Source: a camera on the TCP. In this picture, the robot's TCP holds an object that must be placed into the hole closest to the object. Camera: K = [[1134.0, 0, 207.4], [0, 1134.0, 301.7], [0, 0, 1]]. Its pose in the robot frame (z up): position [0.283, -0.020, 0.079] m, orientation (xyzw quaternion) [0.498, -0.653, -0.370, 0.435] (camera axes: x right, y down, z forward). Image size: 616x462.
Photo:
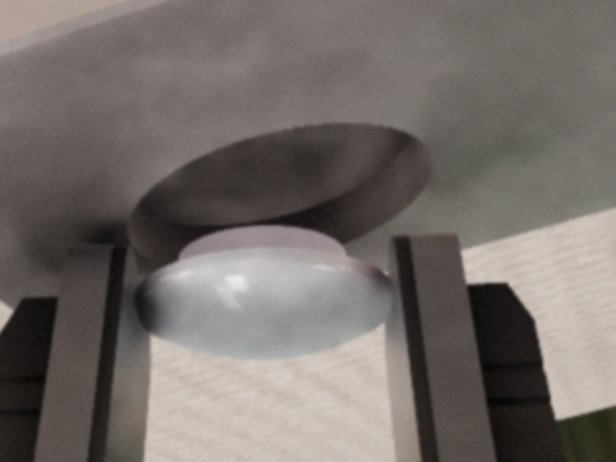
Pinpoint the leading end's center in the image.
(262, 260)
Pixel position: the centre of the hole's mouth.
(280, 205)
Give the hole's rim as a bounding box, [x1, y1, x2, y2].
[127, 123, 432, 271]
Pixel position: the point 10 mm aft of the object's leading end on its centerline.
(264, 343)
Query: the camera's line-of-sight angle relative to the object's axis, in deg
67
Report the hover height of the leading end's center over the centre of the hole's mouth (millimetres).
5
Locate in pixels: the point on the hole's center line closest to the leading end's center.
(289, 242)
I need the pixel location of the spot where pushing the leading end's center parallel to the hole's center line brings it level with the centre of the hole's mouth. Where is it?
(253, 224)
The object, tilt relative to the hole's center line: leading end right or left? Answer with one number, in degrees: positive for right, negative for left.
11
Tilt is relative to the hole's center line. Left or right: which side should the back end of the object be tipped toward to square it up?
Right
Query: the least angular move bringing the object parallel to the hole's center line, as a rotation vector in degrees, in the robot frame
[11, -1, 0]
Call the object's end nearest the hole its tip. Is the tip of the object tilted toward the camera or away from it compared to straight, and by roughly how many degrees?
Away from the camera, 2°
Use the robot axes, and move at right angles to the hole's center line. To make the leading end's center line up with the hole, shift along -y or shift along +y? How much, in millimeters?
3 mm -y
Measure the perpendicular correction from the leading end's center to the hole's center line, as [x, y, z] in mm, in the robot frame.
[3.3, -3.4, 0.0]
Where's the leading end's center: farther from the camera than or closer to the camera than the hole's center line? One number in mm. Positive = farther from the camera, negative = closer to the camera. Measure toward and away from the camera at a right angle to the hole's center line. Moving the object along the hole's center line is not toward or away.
3
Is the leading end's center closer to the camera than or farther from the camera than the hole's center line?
farther
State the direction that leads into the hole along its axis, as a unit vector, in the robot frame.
[0.00, 0.00, -1.00]
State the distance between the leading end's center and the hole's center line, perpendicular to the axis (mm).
5
